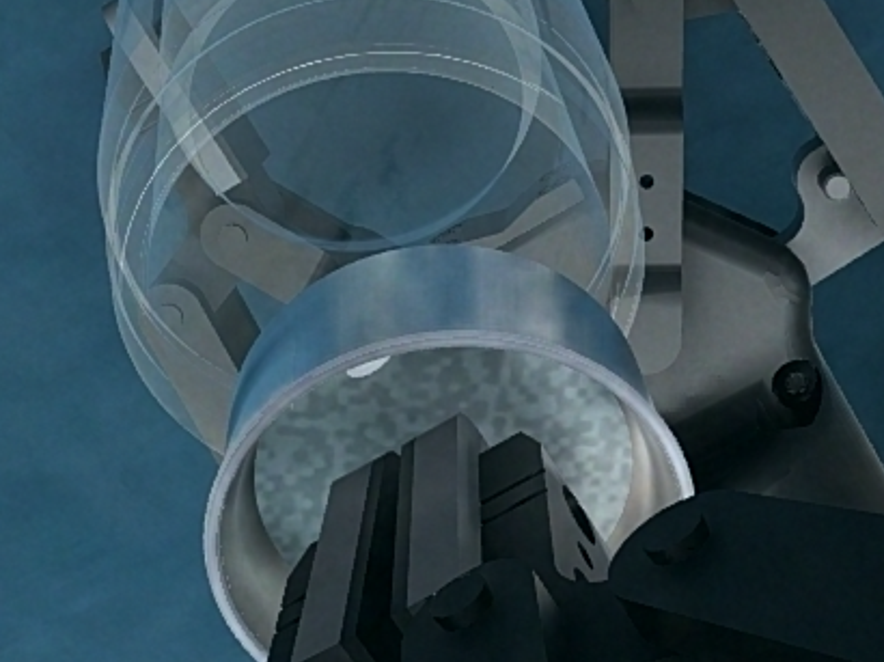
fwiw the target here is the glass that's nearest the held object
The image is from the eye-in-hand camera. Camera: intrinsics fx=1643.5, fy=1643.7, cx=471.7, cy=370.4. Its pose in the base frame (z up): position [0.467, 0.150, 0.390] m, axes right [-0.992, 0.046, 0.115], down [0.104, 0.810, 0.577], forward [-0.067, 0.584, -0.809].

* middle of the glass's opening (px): (384, 289)
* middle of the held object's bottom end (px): (439, 429)
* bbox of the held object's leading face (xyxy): [229, 243, 644, 591]
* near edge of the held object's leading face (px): (413, 245)
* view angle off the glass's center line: 33°
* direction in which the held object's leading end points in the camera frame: [-0.08, -0.52, 0.85]
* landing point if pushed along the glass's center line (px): (429, 371)
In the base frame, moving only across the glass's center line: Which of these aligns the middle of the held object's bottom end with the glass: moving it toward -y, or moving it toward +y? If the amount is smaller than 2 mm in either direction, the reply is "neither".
-y
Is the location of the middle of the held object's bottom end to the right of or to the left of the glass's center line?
right
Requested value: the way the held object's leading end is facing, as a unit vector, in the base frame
[-0.03, 0.07, -1.00]
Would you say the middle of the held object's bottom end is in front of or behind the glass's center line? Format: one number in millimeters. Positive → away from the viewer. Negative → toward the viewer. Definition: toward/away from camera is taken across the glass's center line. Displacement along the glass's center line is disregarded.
13
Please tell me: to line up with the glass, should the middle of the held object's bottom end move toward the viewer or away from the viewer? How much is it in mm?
13 mm toward
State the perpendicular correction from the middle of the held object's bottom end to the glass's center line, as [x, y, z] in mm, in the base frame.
[4.5, -12.3, 0.0]
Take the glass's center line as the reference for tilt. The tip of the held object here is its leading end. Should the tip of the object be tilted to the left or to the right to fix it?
The tip should be tilted to the left.
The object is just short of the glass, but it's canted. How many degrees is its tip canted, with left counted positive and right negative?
-2°
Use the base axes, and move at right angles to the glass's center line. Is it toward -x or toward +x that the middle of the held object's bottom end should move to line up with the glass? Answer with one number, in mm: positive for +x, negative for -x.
5
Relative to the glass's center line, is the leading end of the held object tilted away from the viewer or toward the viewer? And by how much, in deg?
4° away
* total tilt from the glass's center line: 4°
